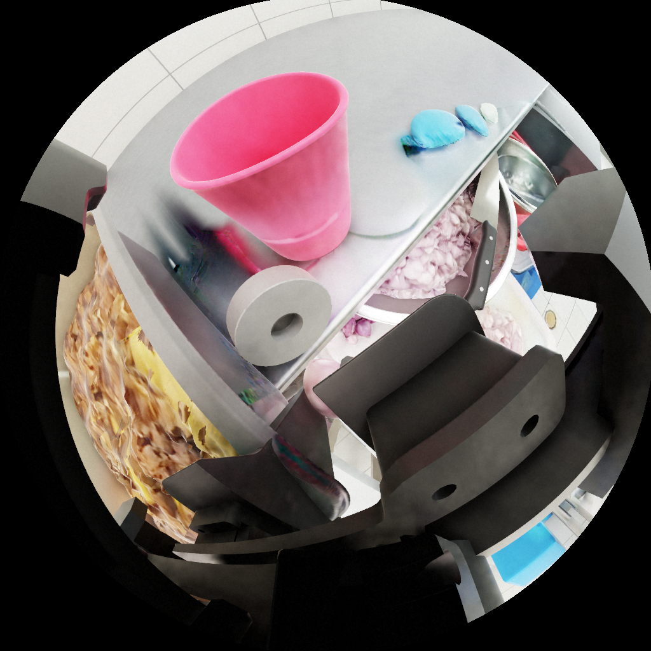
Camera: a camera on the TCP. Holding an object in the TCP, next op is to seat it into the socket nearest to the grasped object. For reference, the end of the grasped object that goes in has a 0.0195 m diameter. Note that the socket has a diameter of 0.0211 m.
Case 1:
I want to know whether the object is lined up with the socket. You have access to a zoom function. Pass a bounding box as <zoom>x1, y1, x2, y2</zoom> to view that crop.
<zoom>240, 290, 360, 410</zoom>
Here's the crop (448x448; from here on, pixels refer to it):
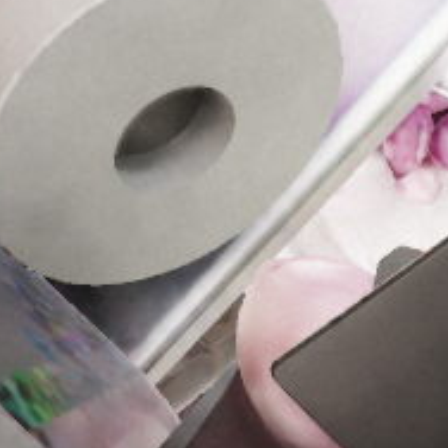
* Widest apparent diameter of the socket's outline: 135 px
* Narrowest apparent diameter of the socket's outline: 88 px
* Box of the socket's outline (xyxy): [114, 86, 235, 193]
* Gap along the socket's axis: 27.8 mm

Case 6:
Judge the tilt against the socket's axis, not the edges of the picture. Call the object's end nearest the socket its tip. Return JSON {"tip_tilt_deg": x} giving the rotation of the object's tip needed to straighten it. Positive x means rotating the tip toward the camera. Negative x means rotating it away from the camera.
{"tip_tilt_deg": 7}
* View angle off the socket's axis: 49 deg

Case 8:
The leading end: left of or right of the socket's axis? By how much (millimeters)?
Left, 0.3 mm
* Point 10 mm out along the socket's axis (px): (206, 182)
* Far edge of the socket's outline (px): (201, 175)
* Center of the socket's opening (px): (176, 141)
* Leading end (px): (268, 267)
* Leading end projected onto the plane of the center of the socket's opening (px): (175, 143)
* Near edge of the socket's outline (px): (148, 103)
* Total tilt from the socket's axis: 7 deg
